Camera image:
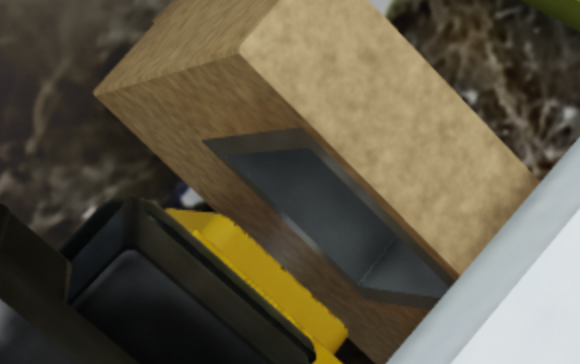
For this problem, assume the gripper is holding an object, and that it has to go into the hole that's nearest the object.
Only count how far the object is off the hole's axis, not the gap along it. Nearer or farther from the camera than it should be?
nearer
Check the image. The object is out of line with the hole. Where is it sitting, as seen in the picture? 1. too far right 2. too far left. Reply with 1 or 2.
2
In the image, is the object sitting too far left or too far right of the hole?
Left
